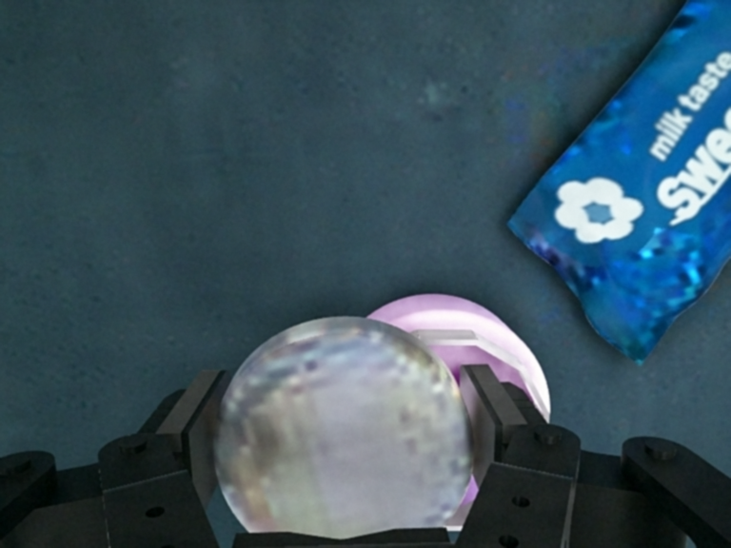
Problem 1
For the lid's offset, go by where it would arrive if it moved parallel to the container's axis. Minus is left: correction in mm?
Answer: 23.9 mm
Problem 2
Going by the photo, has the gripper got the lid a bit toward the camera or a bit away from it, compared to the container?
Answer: A bit toward the camera, 7.7 mm.
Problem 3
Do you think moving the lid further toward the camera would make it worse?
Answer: Yes
